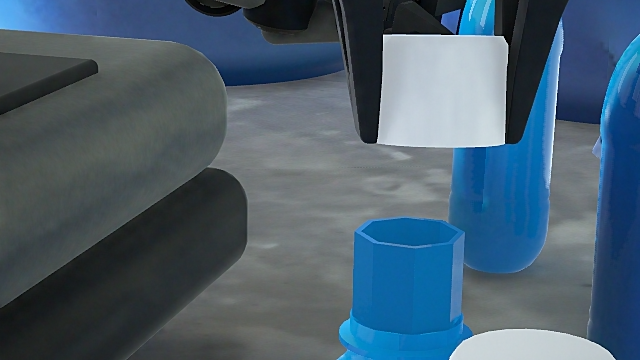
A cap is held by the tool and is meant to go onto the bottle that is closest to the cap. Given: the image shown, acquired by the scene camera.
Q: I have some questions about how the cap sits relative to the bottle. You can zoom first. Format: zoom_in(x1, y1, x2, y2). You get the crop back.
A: zoom_in(330, 0, 640, 310)
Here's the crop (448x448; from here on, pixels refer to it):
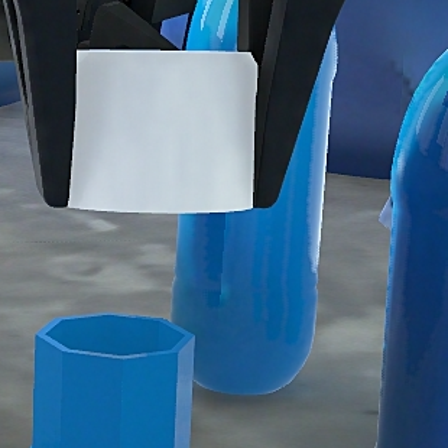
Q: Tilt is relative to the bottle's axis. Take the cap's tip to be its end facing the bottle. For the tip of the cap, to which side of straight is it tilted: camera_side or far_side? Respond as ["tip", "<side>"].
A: ["tip", "camera_side"]
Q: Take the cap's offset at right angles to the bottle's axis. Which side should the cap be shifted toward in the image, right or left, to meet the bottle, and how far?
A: Left, 6 mm
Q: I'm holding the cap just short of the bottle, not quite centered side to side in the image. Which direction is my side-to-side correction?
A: Leftward.
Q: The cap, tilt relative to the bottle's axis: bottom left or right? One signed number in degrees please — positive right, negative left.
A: 1.2
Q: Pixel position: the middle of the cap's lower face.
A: (155, 204)
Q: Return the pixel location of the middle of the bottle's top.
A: (115, 334)
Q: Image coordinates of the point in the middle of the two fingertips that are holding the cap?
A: (155, 203)
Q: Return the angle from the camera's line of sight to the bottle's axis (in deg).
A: 73.1
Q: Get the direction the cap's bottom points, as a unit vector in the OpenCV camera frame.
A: [-0.01, 0.99, 0.11]
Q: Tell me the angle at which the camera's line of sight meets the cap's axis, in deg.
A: 85.3
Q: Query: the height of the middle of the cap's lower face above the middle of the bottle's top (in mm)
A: 22
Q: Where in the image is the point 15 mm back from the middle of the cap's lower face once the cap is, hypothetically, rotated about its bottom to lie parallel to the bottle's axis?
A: (159, 111)
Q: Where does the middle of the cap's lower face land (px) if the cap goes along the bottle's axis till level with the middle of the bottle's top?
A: (150, 335)
